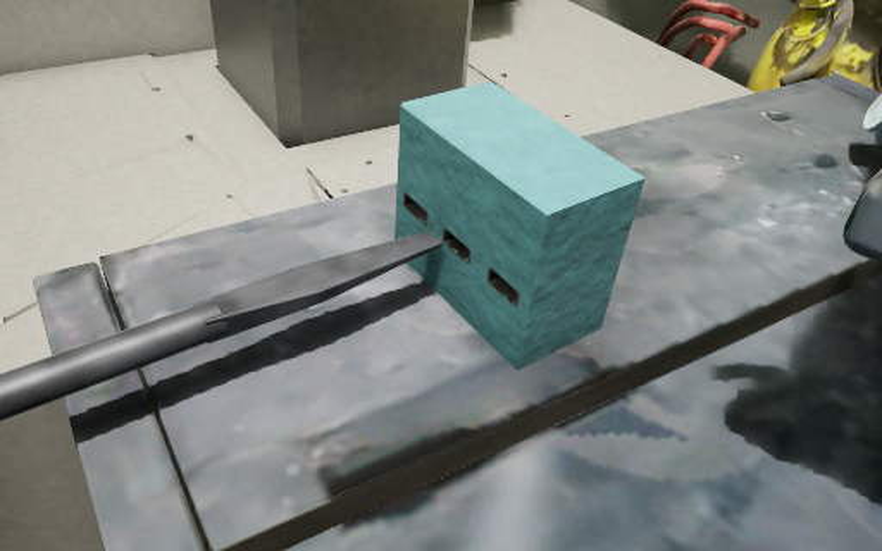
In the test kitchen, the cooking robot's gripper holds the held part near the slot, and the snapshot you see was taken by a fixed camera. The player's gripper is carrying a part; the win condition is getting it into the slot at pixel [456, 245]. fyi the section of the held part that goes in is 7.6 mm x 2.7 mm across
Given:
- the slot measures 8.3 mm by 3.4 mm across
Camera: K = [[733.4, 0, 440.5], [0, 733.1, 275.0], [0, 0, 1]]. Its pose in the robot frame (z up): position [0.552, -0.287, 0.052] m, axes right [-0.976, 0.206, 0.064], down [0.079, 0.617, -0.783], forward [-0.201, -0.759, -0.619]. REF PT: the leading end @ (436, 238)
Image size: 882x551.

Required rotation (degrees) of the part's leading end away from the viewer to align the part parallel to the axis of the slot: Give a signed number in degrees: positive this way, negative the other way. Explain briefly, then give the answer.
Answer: Leading end at (436, 238)
50 mm back along its center line: (210, 320)
If it were straight, that would be at (210, 319)
The difference has a component of 0.5 px toward the viewer
At about 1.18 px/mm, that's 0.5 / 1.18 = 0.4 mm
Its rear end leans asin(0.4 / 50) = 0° that way
Answer: 0
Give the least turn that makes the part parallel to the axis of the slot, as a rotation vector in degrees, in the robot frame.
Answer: [0, 0, 0]
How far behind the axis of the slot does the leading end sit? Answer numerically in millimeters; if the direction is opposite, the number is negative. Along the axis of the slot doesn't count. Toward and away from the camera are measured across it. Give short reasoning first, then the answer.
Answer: Leading end at (436, 238), slot at (456, 245)
Gap along the axis ≈ 0.7 mm
Pushed straight in, it lands at (438, 237)
Its miss has a component of 13.6 px away from the viewer
Scale that way ≈ 2.42 px/mm
Offset = 13.6 / 2.42 = 5.6 mm
Answer: 5.6
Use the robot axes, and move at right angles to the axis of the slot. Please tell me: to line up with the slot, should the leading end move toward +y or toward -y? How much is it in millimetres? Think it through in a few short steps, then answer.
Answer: Move toward the bottom of the picture ≈ 3.0 mm, along [-0.27, 0.62, -0.74]
Move away from the viewer ≈ -5.6 mm, along [0.30, -0.68, -0.68]
y: 3.0 × 0.62 + -5.6 × -0.68 = 5.7 mm
Answer: +y, 5.7 mm
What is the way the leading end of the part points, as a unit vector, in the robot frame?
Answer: [-0.91, -0.41, 0.00]
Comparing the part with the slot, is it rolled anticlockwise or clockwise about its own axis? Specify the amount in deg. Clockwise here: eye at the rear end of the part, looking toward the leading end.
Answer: clockwise, 1°
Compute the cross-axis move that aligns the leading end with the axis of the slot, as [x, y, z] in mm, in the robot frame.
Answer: [-2.5, 5.7, 1.6]
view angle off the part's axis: 60°
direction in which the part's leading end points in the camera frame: [0.81, -0.32, 0.50]
